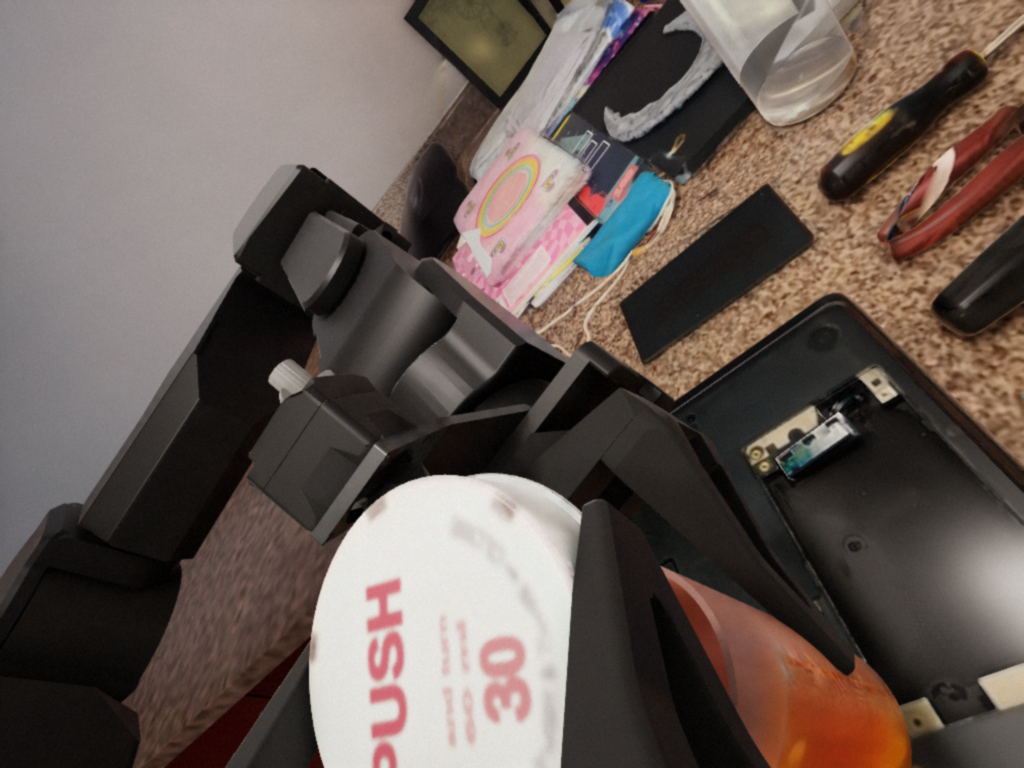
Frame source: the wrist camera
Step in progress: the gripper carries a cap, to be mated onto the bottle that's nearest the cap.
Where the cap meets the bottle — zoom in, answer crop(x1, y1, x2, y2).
crop(310, 188, 890, 768)
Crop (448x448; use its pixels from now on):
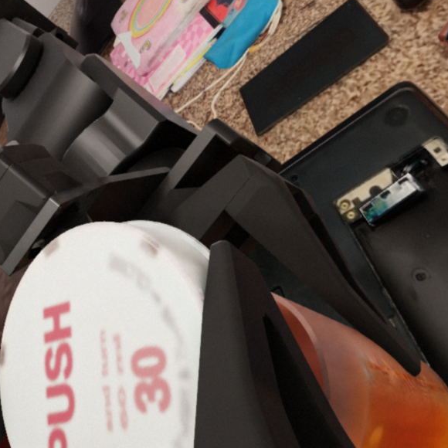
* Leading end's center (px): (133, 355)
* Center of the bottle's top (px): (241, 381)
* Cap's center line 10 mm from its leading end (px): (103, 363)
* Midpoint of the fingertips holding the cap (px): (127, 292)
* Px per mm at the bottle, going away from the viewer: 3.1
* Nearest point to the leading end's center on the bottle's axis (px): (134, 358)
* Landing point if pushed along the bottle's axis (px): (241, 379)
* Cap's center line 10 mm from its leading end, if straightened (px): (97, 347)
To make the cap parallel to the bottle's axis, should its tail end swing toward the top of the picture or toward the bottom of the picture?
Up
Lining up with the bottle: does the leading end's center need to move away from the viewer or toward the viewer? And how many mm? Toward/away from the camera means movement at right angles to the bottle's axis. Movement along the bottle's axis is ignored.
0 mm
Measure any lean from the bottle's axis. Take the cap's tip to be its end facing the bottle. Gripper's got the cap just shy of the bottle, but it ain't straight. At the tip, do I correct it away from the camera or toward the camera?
Toward
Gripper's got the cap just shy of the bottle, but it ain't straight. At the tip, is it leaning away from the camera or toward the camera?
Away
